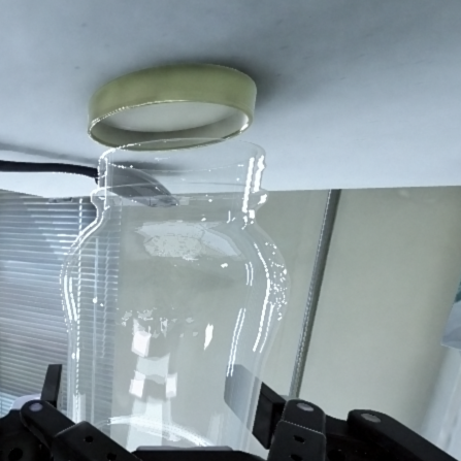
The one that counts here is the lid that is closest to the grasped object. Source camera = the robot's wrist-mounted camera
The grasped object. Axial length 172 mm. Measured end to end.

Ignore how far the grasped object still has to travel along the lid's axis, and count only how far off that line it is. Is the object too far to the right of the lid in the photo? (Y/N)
Y
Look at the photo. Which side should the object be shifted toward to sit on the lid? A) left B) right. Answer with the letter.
A
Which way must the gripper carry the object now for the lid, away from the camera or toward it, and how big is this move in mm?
Away from the camera, 16.2 mm.
